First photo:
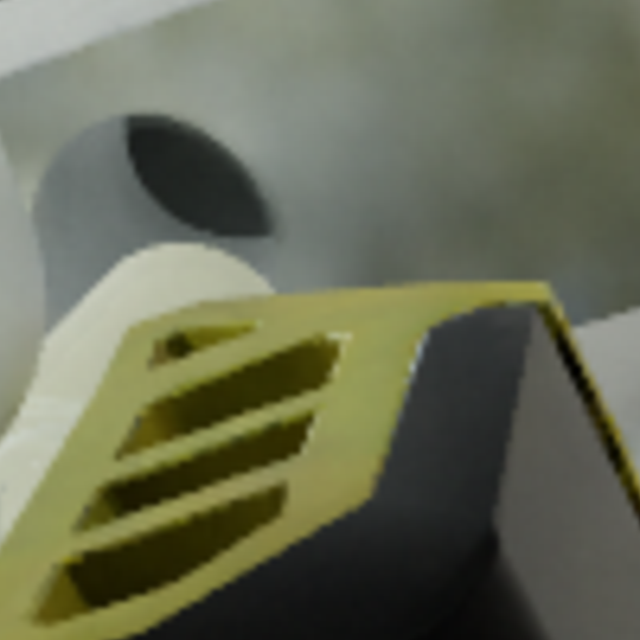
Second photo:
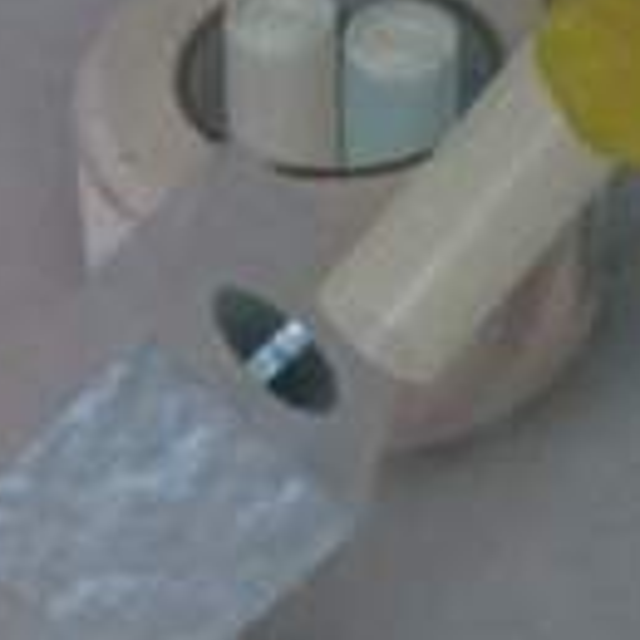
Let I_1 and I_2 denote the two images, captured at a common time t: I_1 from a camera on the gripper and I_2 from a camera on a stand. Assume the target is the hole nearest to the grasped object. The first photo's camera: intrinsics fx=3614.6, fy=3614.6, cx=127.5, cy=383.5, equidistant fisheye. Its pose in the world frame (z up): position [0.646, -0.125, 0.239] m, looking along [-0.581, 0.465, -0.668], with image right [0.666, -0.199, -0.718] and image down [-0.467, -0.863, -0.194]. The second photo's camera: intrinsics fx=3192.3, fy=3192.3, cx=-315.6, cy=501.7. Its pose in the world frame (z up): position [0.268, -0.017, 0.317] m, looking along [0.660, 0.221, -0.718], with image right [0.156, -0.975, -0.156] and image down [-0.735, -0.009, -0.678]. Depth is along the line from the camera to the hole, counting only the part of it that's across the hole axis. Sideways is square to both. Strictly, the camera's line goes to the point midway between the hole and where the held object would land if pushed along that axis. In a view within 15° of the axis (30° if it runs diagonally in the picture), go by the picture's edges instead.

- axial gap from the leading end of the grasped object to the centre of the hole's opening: 8 mm
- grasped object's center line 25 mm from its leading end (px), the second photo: (530, 151)

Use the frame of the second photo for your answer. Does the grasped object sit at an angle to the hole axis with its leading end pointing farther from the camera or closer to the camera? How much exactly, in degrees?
closer, 5°

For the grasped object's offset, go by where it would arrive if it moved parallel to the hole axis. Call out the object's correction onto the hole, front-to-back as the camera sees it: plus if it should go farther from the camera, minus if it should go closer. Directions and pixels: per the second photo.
-3 mm
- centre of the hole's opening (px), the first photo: (151, 237)
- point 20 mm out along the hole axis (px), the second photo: (409, 224)
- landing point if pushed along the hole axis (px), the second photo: (325, 382)
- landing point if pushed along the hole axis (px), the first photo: (215, 316)
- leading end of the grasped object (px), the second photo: (376, 336)

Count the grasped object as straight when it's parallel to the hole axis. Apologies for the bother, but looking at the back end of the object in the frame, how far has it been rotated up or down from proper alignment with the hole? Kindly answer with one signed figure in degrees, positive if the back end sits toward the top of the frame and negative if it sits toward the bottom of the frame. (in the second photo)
+7°

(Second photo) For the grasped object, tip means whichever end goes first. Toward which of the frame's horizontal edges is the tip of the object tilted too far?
Toward the bottom edge
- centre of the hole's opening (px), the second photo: (276, 350)
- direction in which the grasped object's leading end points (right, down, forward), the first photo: [0.20, -0.23, 0.95]
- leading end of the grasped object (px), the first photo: (187, 356)
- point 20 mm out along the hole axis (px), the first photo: (69, 341)
